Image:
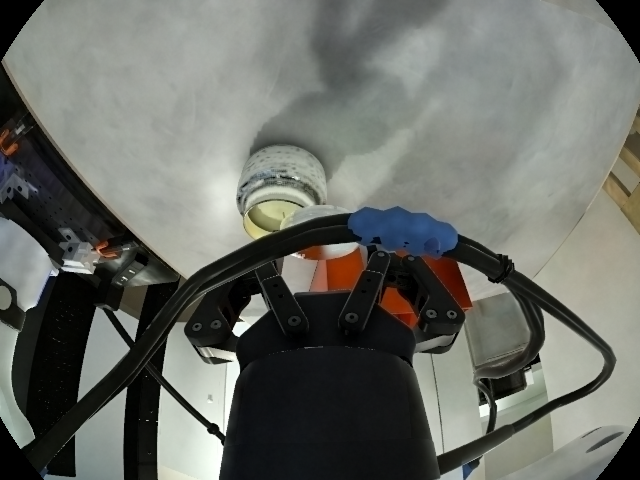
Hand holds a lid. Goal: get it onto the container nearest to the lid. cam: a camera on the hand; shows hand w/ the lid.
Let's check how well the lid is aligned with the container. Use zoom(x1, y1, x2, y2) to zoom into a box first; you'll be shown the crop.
zoom(240, 100, 480, 340)
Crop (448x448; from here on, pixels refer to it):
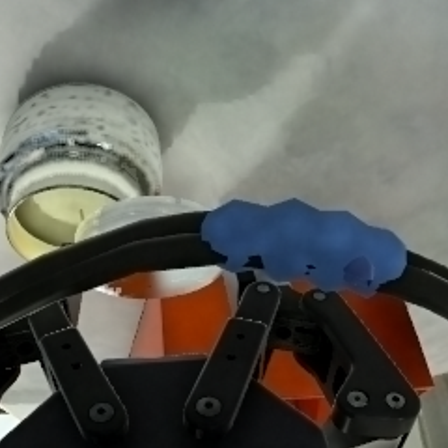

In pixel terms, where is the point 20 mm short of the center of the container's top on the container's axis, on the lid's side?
x=69, y=273

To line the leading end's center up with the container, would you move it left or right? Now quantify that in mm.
left, 32.9 mm

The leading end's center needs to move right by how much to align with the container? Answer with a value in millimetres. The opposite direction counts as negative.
-32.9

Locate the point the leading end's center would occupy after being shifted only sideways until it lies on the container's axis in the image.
x=72, y=244

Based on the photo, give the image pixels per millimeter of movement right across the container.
2.3

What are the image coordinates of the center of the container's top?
x=72, y=235

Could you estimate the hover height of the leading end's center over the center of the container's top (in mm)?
4.8 mm

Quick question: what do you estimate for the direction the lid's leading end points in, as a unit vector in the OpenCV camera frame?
[-0.04, -0.87, 0.49]

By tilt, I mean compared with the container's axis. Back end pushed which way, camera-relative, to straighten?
Toward the camera.

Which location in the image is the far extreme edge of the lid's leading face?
x=145, y=275

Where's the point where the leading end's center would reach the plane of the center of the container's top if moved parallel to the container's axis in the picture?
x=150, y=231

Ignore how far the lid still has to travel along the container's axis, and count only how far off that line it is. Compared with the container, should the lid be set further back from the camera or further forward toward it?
Further back

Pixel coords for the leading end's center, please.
x=150, y=240

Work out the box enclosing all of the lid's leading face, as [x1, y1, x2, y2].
[74, 194, 225, 275]

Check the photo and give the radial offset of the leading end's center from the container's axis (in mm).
33.1 mm
